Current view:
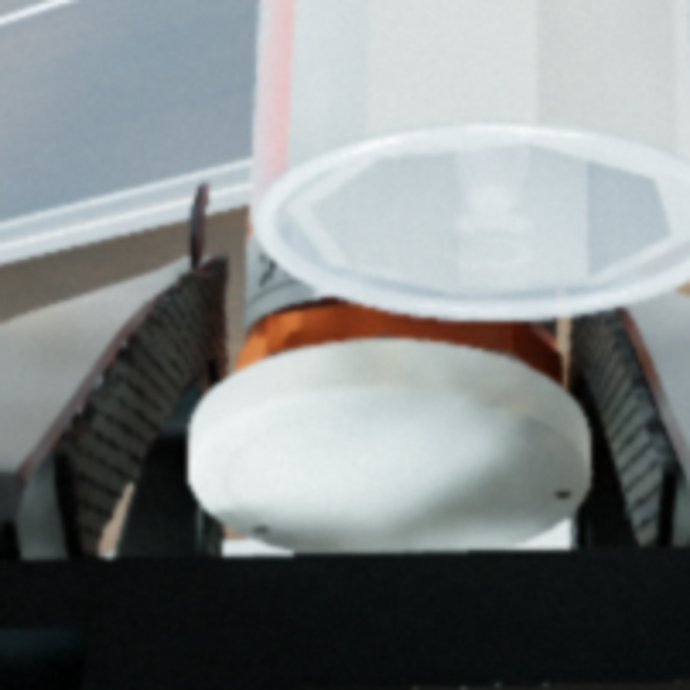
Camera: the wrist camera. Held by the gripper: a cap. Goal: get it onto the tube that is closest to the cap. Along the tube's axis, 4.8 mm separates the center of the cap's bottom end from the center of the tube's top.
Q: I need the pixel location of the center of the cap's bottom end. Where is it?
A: (387, 435)
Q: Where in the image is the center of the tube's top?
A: (396, 390)
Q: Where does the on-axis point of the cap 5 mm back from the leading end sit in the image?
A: (387, 487)
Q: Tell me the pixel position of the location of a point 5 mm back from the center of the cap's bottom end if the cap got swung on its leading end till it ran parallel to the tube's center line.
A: (386, 491)
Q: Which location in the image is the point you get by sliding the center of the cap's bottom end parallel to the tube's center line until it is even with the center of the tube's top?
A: (389, 382)
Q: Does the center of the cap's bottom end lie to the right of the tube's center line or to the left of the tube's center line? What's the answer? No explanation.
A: left
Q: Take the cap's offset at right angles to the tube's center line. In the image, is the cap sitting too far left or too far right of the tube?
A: Left
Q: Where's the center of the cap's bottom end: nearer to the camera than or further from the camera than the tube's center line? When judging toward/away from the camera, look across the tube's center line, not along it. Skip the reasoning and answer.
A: nearer
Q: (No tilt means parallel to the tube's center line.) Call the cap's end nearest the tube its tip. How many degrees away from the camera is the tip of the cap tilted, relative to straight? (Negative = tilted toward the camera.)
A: 10°
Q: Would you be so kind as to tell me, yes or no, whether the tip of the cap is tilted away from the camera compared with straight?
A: Yes
